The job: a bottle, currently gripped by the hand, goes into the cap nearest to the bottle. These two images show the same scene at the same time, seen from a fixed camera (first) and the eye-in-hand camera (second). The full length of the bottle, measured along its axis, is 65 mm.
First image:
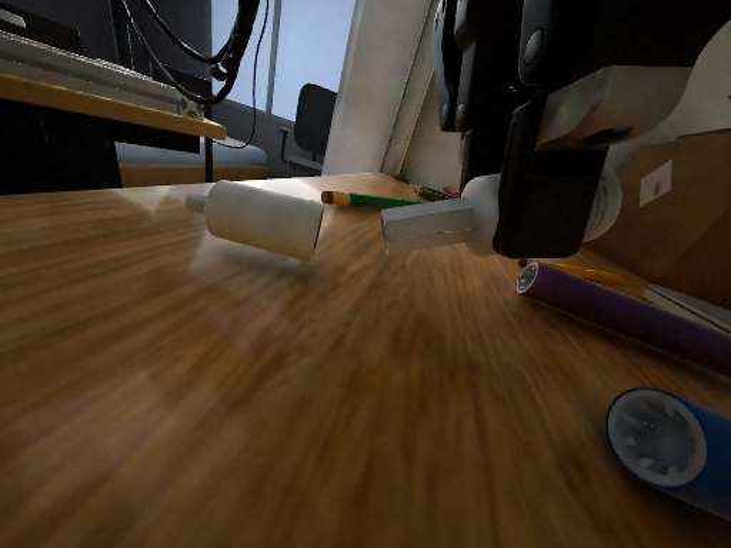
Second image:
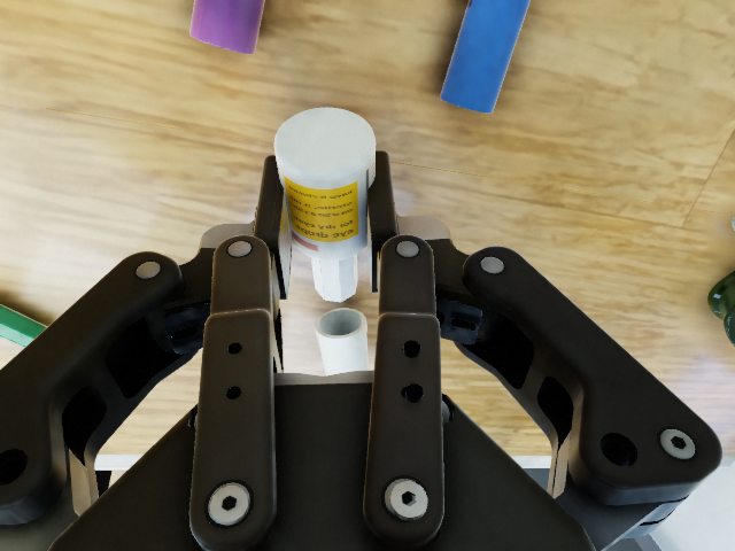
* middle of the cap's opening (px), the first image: [318, 233]
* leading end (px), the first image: [384, 232]
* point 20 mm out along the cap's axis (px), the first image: [377, 248]
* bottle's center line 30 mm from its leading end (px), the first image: [475, 218]
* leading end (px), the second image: [336, 284]
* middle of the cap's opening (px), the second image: [340, 322]
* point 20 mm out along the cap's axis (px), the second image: [334, 277]
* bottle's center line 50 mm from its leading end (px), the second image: [328, 180]
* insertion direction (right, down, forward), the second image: [0.09, 0.85, 0.51]
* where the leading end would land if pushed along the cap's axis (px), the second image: [343, 331]
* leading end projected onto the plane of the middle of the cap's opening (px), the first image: [321, 215]
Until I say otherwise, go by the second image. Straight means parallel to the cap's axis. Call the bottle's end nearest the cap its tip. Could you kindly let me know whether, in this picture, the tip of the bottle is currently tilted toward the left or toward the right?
The tip is tilted toward the left.
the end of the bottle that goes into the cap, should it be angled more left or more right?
right
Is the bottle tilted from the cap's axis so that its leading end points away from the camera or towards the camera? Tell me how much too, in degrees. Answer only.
away, 24°
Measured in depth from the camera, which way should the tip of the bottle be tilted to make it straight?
Toward the camera
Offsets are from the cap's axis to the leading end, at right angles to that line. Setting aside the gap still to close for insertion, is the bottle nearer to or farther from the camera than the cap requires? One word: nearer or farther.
nearer
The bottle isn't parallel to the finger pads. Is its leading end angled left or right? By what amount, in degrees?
0°
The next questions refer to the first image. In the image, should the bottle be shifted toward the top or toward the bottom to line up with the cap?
Toward the bottom
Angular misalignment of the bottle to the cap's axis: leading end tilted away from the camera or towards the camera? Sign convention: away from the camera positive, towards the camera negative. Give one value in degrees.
+7
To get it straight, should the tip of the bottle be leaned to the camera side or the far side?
Lean it 7° to the camera side.
